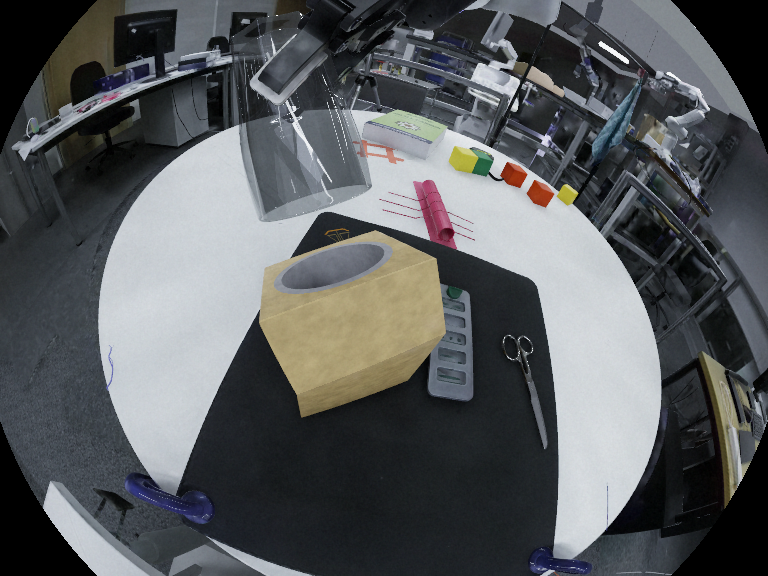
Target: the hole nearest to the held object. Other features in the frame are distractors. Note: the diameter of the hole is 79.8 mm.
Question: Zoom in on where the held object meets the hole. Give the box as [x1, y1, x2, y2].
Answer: [20, 0, 450, 430]
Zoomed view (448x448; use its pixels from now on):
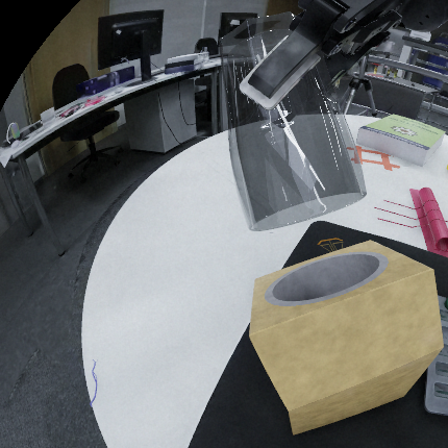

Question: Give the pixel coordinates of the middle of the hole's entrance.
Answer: (324, 274)

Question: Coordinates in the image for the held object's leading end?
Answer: (307, 209)

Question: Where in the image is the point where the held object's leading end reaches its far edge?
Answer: (305, 202)

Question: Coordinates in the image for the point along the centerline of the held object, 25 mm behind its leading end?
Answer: (296, 171)

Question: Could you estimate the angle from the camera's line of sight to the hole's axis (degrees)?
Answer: 72

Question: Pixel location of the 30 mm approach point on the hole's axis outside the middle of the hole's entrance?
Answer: (313, 234)

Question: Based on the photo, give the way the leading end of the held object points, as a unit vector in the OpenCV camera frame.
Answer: [0.20, 0.85, 0.49]

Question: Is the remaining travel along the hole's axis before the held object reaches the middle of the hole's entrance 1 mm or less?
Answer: No

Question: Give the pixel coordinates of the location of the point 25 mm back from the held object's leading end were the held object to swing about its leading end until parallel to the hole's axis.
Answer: (297, 171)

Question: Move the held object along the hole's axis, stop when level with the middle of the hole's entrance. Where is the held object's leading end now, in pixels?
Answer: (327, 279)

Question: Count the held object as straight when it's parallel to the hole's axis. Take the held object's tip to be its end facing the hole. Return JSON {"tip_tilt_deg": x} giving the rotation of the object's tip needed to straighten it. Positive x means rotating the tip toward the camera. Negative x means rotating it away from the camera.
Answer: {"tip_tilt_deg": 4}

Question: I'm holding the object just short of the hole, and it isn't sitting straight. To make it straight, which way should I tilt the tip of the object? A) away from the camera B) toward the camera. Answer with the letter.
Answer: B

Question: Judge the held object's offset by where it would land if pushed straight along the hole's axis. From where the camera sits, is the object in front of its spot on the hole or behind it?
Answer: in front

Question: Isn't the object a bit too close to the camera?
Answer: Yes
